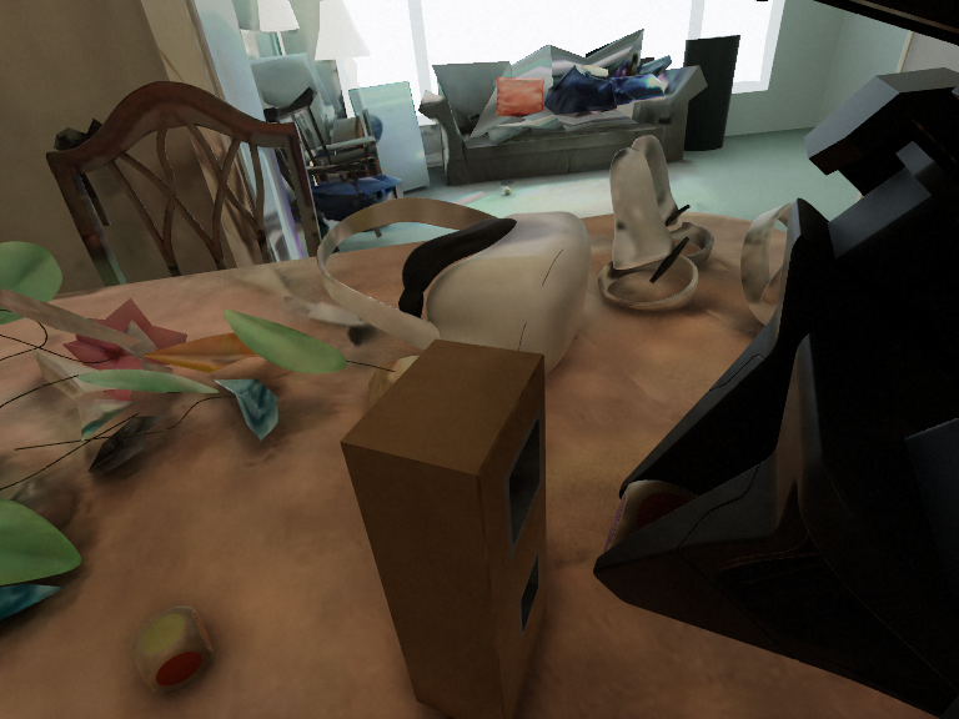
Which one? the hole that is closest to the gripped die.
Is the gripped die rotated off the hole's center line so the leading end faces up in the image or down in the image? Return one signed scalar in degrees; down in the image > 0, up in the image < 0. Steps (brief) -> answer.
Leading end at (614, 522)
10 mm back along its center line: (655, 540)
If it were straight, that would be at (657, 533)
The difference has a component of 7.4 px down in the image
At about 4.4 px/mm, that's 7.4 / 4.4 = 1.7 mm
Its back end leans asin(1.7 / 10) = 10° that way, so its leading end points up in the image
Answer: -10
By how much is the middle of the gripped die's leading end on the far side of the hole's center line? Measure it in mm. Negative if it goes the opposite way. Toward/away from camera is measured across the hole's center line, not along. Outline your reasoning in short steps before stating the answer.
Leading end at (614, 522), hole at (526, 480)
Gap along the axis ≈ 26.5 mm
Pushed straight in, it lands at (511, 496)
Its miss has a component of 11.2 px closer to the camera
Scale that way ≈ 0.89 px/mm
Offset = 11.2 / 0.89 = 12.6 mm
Answer: -12.6
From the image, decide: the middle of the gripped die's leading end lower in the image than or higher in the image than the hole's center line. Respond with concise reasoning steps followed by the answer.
Leading end at (614, 522), hole at (526, 480)
Gap along the axis ≈ 26.5 mm
Pushed straight in, it lands at (511, 496)
Its miss has a component of 19.5 px down in the image
Scale that way ≈ 3.74 px/mm
Offset = 19.5 / 3.74 = 5.2 mm
Answer: lower
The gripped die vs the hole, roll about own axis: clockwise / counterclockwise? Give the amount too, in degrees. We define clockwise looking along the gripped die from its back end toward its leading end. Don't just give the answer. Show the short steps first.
Across its leading end, its midline runs from (602, 562) to (625, 487)
Matched to the hole, that would run from (604, 557) to (623, 492)
So it's rolled about 14° counterclockwise
Answer: 14° counterclockwise
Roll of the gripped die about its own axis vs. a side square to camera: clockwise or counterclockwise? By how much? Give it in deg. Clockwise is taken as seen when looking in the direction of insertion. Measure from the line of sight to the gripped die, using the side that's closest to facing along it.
27° clockwise
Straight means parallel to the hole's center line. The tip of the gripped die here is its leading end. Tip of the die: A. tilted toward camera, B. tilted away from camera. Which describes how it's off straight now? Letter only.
A
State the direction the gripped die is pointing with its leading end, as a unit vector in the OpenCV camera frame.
[-0.90, -0.33, 0.28]
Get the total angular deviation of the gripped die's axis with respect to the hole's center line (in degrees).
12
